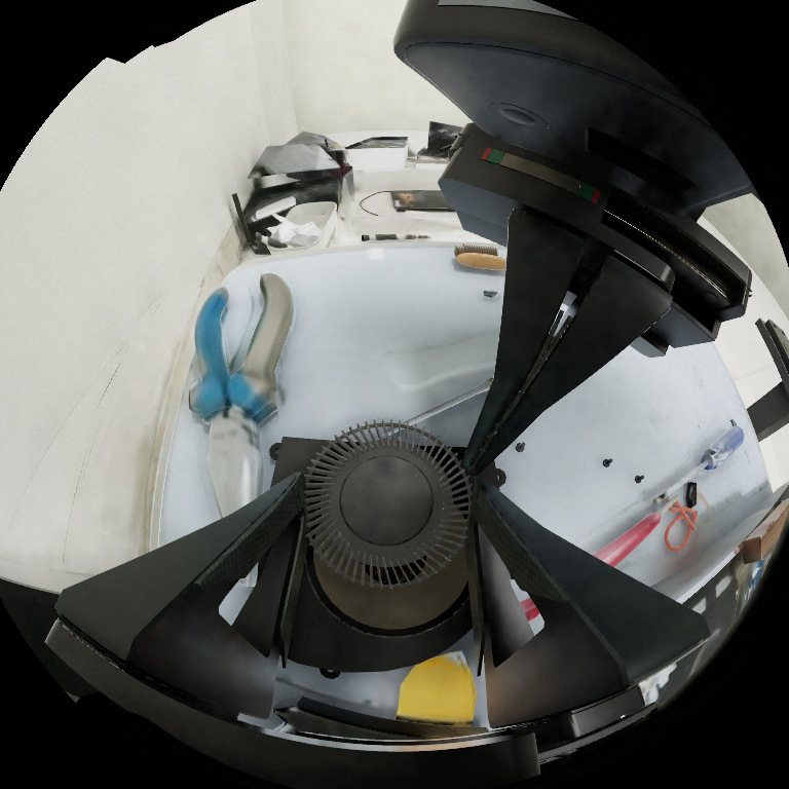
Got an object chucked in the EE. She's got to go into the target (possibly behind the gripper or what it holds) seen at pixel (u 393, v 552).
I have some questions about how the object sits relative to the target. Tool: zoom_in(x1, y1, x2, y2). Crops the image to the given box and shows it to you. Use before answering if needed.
zoom_in(110, 359, 540, 789)
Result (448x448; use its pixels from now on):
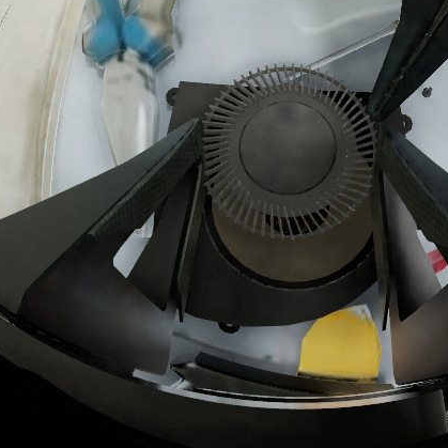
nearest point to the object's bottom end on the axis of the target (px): (295, 202)
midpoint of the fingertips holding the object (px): (288, 141)
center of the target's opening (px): (295, 202)
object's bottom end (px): (287, 149)
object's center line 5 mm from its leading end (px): (287, 146)
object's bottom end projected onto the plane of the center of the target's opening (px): (288, 150)

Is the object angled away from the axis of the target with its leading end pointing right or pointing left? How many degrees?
0°

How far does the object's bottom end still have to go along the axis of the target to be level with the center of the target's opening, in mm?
Can't tell exactly from nearly end-on: probably 0 to 5 mm. A look from the side would settle it.

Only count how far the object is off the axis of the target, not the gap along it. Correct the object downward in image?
Yes

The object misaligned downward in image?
No
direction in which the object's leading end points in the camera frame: [-0.01, 0.50, 0.87]
